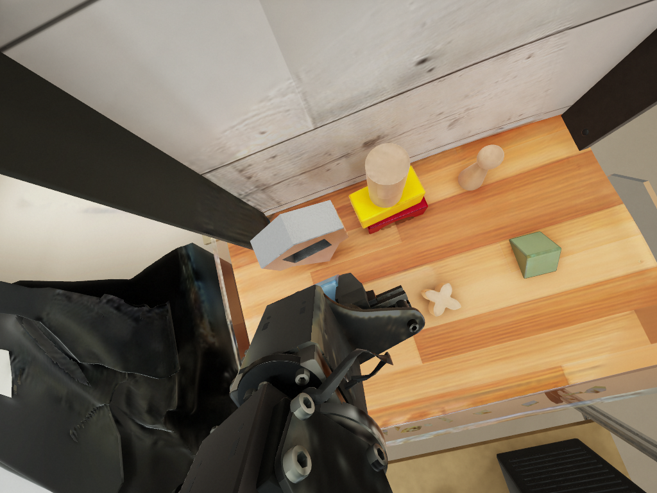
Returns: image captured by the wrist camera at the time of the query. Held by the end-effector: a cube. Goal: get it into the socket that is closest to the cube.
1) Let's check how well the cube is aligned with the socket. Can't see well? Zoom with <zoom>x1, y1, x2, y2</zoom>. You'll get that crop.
<zoom>220, 180, 360, 320</zoom>
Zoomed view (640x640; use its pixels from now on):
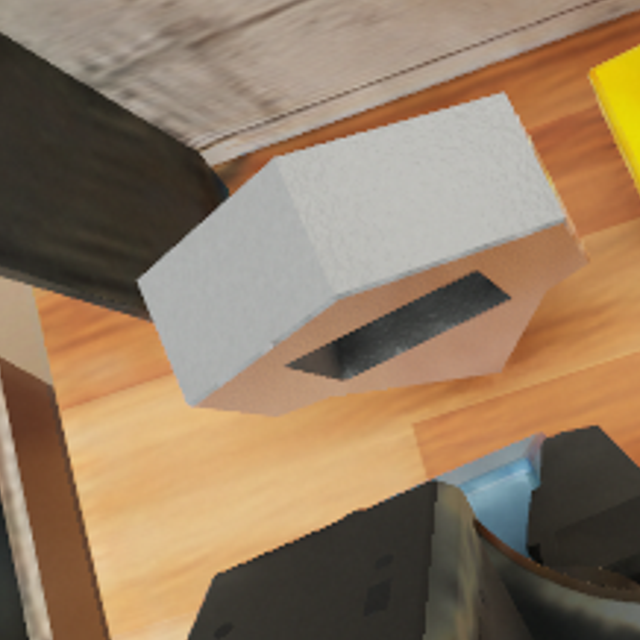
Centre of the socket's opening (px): (405, 330)
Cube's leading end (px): (445, 479)
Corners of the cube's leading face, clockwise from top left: (332, 540), (376, 500), (543, 426), (527, 455)
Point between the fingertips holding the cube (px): (480, 530)
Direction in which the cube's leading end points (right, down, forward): [-0.41, -0.91, 0.01]
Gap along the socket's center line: 26.7 mm
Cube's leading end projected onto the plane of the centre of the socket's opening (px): (375, 322)

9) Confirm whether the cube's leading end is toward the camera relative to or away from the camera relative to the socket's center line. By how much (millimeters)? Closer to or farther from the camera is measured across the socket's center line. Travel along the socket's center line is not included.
Unclear from this view: somewhere between 18.0 mm toward and 8.0 mm toward. I'd look again from closer, or from another side.

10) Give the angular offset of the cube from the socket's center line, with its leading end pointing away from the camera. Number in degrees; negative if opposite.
-11

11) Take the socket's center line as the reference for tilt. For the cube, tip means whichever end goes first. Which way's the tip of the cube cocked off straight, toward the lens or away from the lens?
Toward

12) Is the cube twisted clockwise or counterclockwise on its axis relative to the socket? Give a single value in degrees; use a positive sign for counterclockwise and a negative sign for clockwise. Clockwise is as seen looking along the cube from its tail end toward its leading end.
1

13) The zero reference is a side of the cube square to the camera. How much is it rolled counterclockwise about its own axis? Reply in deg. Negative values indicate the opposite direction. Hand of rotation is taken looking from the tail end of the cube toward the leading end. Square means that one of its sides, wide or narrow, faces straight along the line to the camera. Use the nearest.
13
